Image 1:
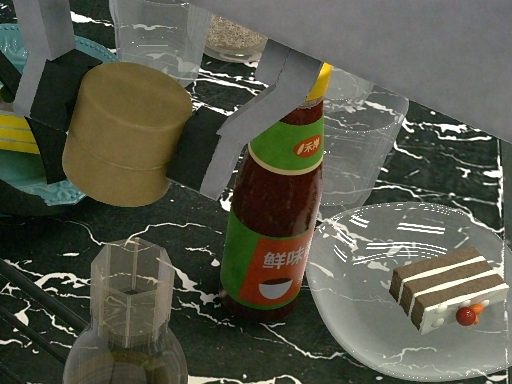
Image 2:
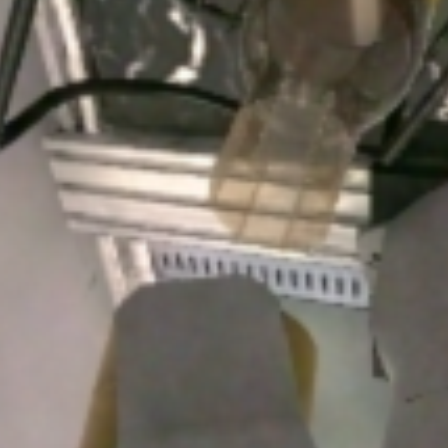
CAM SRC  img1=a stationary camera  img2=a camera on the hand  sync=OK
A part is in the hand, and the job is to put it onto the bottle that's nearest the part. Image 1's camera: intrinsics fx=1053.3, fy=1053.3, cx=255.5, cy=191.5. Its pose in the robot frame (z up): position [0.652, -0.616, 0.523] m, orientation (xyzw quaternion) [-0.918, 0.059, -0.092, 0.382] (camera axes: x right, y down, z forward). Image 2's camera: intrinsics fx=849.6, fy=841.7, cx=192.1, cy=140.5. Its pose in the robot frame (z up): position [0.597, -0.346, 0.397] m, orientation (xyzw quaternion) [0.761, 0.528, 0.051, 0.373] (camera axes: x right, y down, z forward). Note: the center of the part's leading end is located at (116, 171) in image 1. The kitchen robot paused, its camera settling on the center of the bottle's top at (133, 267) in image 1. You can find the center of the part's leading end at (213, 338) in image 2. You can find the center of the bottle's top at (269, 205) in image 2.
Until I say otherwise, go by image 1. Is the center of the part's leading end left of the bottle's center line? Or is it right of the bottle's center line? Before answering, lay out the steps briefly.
Leading end at (116, 171), bottle at (133, 267)
Gap along the axis ≈ 35.1 mm
Pushed straight on, it lands at (112, 259)
Its miss has a component of 21.3 px left
Scale that way ≈ 3.47 px/mm
Offset = 21.3 / 3.47 = 6.1 mm
Final answer: Left
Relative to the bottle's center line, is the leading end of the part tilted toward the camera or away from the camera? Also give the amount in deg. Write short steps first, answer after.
Leading end at (116, 171)
20 mm back along its center line: (133, 112)
If it were straight, that would be at (118, 114)
The difference has a component of 4.4 px away from the camera
At about 2.54 px/mm, that's 4.4 / 2.54 = 1.7 mm
Its back end leans asin(1.7 / 20) = 5° that way, so its leading end points toward the camera
Final answer: Toward, 5°
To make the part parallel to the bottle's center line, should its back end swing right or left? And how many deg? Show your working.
Leading end at (116, 171)
20 mm back along its center line: (133, 112)
If it were straight, that would be at (118, 114)
The difference has a component of 14.0 px right
At about 3.95 px/mm, that's 14.0 / 3.95 = 3.5 mm
Its back end leans asin(3.5 / 20) = 10° that way, so its leading end points left
Final answer: Left, 10°
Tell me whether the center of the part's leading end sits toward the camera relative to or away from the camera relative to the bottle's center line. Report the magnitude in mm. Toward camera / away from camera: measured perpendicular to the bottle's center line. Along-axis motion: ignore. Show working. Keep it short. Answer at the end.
Image 1: leading end at (116, 171), bottle at (133, 267)
Image 2: leading end at (213, 338), bottle at (269, 205)
Let g be the gap along the axis, d the offset away from image 1's camera, and s the offset to the right in image 1
s ≈ -6.1 mm
In image 1 it looks 25.2 mm out along the axis: 0.66 g + 0.75 d + 0.01 s = 25.2
In image 2 it looks 20.7 mm out along the axis: 0.72 g - 0.35 d + 0.6 s = 20.7
Solving: g = 35.2 mm, d = 2.7 mm
Final answer: Away, 2.7 mm
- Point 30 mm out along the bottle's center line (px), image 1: (138, 193)
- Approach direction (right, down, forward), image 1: [-0.12, 0.71, 0.69]
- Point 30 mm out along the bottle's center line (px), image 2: (219, 338)
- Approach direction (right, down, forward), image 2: [0.32, -0.62, 0.72]
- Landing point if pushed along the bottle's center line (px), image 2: (274, 178)
